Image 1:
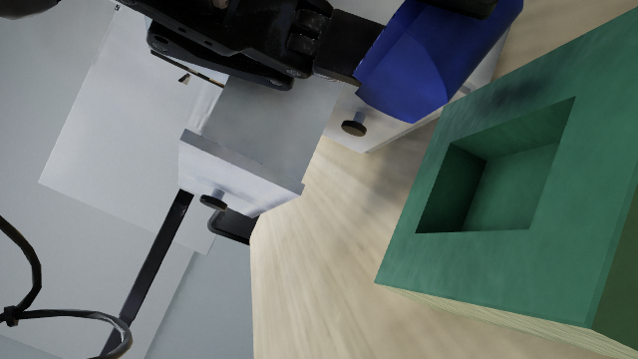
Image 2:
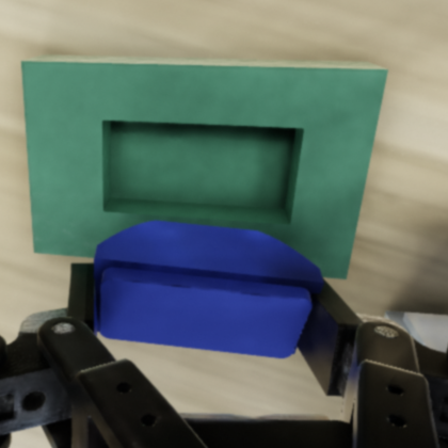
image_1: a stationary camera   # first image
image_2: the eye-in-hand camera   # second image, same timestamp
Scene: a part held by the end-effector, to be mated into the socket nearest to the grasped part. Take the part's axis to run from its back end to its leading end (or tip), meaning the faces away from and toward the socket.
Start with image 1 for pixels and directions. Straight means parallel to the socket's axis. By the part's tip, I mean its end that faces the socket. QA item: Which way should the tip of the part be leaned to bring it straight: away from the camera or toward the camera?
The tip should be leaned 10° away from the camera.

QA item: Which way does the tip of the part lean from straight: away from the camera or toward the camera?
The tip leans 10° toward the camera.

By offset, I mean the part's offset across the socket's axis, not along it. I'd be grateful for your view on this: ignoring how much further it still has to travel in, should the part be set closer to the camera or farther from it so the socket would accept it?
closer

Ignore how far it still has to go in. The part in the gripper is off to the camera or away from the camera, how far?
Away from the camera, 12.4 mm.

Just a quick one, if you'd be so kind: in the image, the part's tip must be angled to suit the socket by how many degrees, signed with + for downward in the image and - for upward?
-13°

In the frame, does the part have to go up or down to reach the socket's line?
It has to go down in the frame.

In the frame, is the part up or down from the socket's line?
It's up from the line in the frame.

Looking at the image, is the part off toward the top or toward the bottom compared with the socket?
It's off toward the top of the image.
